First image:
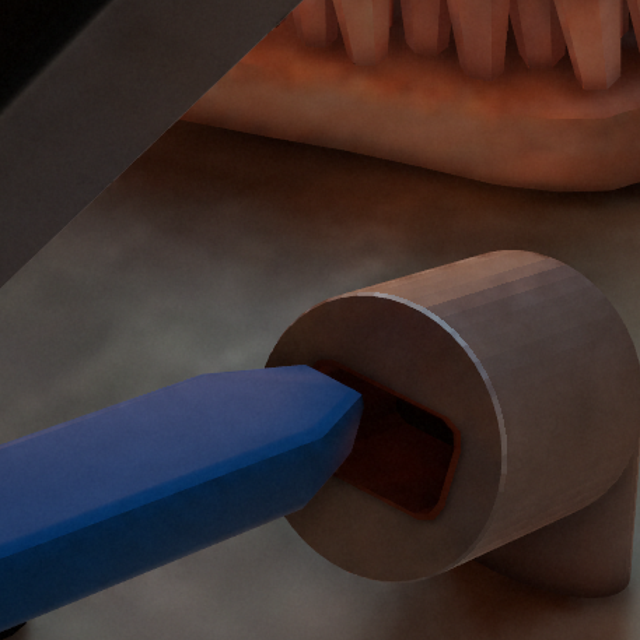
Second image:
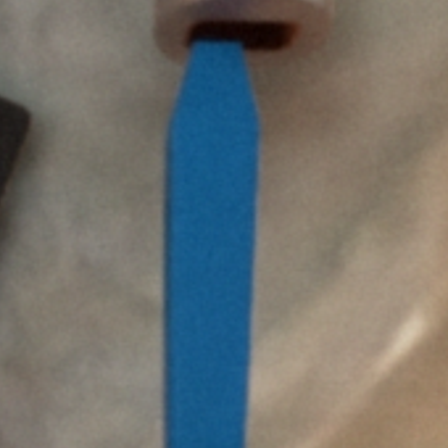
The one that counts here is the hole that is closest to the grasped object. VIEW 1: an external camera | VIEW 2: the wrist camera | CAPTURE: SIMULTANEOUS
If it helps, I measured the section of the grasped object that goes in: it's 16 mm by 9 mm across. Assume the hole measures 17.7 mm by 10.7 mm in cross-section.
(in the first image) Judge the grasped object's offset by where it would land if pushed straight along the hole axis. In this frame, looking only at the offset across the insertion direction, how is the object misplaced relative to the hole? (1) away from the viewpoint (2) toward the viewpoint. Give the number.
1

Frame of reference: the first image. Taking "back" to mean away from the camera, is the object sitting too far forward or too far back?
too far back

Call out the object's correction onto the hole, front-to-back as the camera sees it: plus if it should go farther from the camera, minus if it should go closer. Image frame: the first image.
-2.8 mm

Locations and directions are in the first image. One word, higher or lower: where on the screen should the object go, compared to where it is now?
lower
